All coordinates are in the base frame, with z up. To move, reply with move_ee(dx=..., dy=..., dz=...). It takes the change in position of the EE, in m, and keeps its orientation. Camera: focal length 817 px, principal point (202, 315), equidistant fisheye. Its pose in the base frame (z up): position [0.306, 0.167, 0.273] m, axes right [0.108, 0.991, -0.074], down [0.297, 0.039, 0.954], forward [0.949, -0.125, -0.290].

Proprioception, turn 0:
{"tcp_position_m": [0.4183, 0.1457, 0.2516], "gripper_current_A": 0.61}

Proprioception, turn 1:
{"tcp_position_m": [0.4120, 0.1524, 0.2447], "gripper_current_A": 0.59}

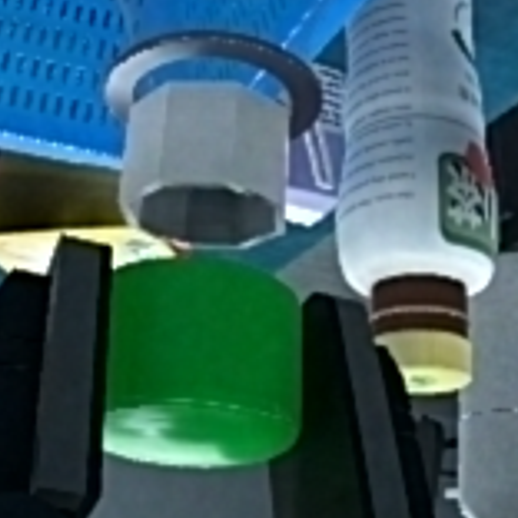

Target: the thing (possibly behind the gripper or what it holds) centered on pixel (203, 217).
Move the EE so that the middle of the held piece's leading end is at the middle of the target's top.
move_ee(dx=-0.0016, dy=0.0007, dz=-0.0136)
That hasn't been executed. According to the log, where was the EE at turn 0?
[0.4183, 0.1457, 0.2516]
